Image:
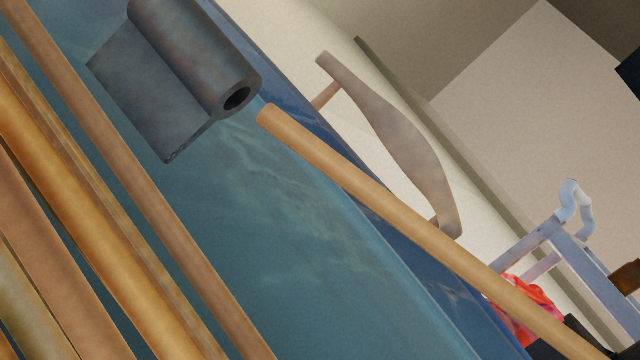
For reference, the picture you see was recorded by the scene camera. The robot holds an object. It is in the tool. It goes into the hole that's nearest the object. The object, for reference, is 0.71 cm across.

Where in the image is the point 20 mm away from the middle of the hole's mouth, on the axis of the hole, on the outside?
[282, 152]

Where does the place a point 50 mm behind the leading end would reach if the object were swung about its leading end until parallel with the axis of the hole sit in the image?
[381, 251]

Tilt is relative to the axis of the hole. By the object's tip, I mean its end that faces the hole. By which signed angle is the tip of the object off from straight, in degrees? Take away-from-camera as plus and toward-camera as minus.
-3°

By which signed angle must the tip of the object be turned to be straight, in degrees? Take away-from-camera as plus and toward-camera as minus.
+3°

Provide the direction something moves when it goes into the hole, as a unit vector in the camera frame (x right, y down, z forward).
[-0.64, -0.75, 0.16]

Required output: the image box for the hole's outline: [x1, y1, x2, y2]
[223, 86, 250, 110]

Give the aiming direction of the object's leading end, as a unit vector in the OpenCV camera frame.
[-0.79, -0.60, 0.11]

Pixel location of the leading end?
[263, 112]

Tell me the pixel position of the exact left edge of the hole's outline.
[224, 109]

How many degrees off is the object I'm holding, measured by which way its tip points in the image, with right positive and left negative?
-12°

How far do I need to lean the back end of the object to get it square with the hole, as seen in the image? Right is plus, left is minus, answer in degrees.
-12°

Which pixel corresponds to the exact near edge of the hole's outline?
[232, 93]

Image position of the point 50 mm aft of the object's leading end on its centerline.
[408, 222]

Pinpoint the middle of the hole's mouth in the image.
[237, 98]

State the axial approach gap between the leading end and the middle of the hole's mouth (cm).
0.8 cm
